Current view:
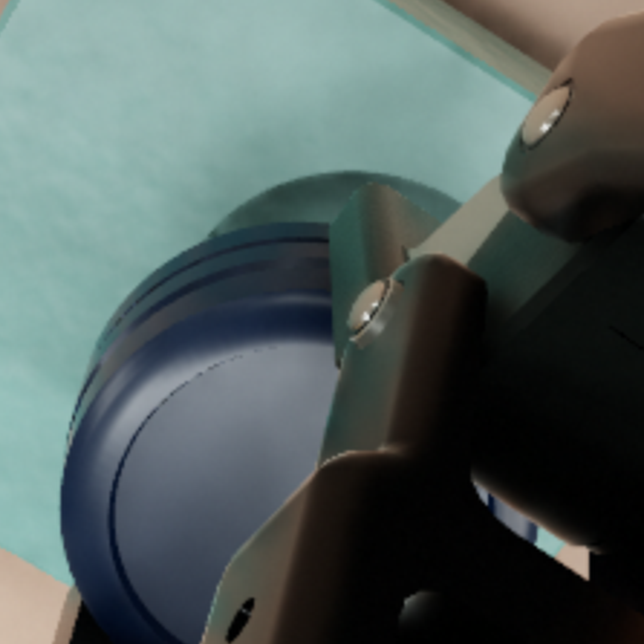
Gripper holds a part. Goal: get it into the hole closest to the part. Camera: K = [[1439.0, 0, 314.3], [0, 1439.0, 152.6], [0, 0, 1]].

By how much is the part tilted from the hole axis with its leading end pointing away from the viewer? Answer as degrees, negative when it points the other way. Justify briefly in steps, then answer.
Leading end at [295, 422]
10 mm back along its center line: [298, 469]
If it were straight, that would be at [284, 472]
The difference has a component of 5.3 px toward the viewer
At about 8.82 px/mm, that's 5.3 / 8.82 = 0.6 mm
Its rear end leans asin(0.6 / 10) = 3° that way, so its leading end points away from the viewer
Answer: +3
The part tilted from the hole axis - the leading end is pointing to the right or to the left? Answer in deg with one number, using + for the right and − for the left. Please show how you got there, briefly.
Leading end at [295, 422]
10 mm back along its center line: [298, 469]
If it were straight, that would be at [284, 472]
The difference has a component of 13.2 px to the right
At about 10.15 px/mm, that's 13.2 / 10.15 = 1.3 mm
Its rear end leans asin(1.3 / 10) = 7° that way, so its leading end points to the left
Answer: -7
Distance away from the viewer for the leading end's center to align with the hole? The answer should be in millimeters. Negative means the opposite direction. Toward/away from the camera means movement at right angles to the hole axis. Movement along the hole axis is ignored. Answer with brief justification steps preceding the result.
Leading end at [295, 422], hole at [355, 346]
Gap along the axis ≈ 30.1 mm
Pushed straight in, it lands at [320, 302]
Its miss has a component of 37.1 px toward the viewer
Scale that way ≈ 7.22 px/mm
Offset = 37.1 / 7.22 = 5.1 mm
Answer: +5.1
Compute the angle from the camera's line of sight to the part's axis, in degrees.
27
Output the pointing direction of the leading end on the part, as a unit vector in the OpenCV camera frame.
[-0.05, -0.29, 0.96]
